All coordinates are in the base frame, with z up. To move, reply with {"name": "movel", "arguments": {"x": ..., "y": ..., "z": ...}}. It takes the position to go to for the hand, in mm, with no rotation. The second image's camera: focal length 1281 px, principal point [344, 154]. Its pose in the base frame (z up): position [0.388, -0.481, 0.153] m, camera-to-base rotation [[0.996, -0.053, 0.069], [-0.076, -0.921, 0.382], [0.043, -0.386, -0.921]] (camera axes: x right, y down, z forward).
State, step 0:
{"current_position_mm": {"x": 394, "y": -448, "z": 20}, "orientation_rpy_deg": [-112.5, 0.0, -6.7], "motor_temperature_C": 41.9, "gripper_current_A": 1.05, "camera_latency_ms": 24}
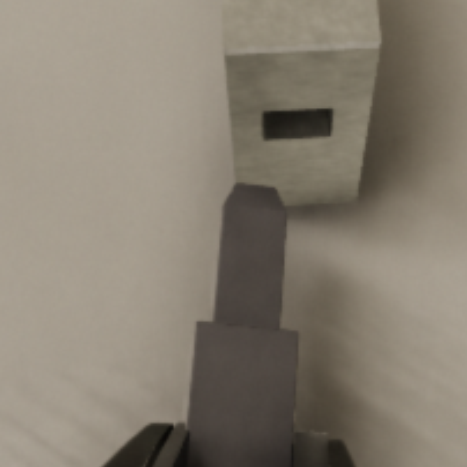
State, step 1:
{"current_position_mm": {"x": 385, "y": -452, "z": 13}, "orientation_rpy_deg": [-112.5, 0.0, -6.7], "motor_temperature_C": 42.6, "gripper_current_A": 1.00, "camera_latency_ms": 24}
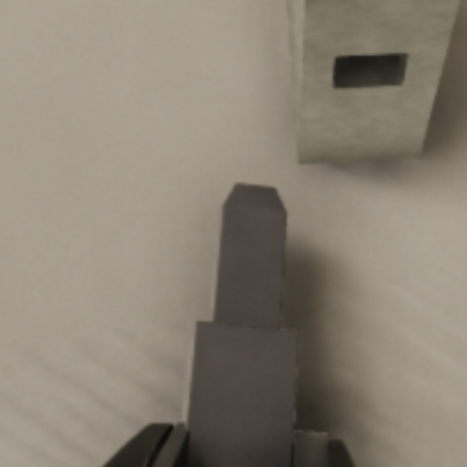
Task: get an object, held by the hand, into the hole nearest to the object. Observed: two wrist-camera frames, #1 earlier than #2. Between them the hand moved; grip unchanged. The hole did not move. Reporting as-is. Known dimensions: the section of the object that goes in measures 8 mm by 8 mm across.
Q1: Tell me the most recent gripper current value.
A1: 1.00 A
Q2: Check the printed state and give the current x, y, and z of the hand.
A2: {"x": 385, "y": -452, "z": 13}
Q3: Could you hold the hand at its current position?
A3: {"name": "movel", "arguments": {"x": 385, "y": -452, "z": 13}}
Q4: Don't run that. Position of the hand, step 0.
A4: {"x": 394, "y": -448, "z": 20}
